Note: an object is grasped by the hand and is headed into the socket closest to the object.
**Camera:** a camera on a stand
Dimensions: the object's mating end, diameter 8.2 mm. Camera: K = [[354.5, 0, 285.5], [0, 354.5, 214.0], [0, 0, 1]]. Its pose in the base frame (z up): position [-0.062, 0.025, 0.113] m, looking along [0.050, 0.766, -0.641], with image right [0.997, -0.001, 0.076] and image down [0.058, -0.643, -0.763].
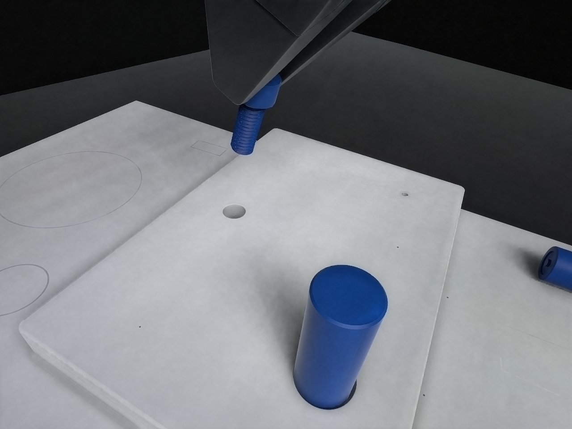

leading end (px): (241, 147)
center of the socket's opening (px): (234, 211)
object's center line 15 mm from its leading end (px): (250, 111)
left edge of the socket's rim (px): (222, 211)
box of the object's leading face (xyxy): [230, 139, 253, 155]
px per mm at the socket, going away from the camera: 1.6
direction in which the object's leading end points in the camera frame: [-0.28, 0.64, 0.72]
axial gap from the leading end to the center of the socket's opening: 0.0294 m
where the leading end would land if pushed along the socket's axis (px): (242, 211)
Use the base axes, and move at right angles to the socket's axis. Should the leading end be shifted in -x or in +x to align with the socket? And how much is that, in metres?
-x, 0.0032 m
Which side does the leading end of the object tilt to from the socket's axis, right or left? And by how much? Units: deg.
left, 11 degrees
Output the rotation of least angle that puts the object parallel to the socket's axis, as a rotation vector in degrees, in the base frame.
[-8, -12, 0]
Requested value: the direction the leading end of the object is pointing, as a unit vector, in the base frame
[-0.21, 0.14, -0.97]
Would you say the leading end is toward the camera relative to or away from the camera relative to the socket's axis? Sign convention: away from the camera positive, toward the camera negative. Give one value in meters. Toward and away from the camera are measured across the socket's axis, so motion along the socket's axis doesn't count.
-0.0006
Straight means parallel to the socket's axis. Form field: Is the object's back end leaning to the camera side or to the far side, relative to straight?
The back end leans 10° to the camera side.
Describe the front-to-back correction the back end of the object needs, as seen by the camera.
Leaning away from the camera
